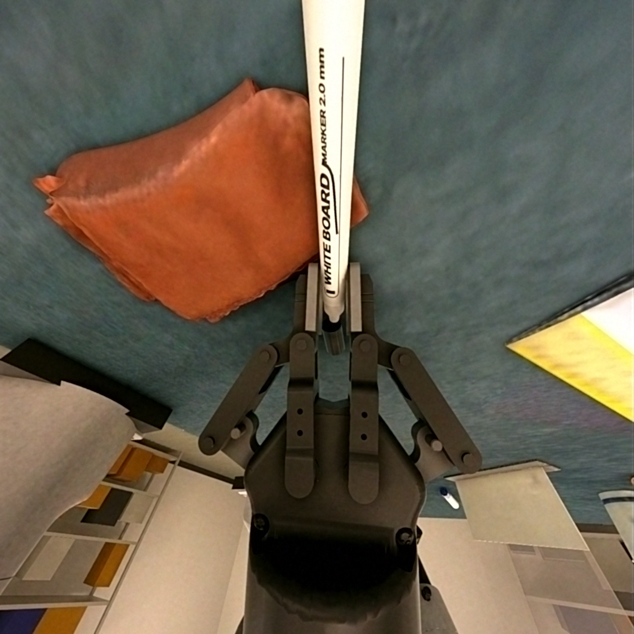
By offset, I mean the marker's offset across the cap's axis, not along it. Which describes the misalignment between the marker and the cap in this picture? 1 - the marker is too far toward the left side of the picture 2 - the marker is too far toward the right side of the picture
2
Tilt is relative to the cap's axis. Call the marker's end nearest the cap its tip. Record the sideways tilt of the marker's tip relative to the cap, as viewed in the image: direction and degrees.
Left, 6°
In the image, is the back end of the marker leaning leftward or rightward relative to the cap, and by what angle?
Rightward, 6°
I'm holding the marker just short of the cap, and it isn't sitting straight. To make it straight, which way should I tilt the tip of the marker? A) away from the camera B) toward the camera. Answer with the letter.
B
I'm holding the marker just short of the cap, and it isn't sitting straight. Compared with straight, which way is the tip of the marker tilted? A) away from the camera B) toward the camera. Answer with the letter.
A
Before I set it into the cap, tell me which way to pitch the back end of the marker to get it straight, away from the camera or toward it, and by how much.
Away from the camera by 2°
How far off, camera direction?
3.1 mm too close to the camera.
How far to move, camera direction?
3.1 mm away from the camera.
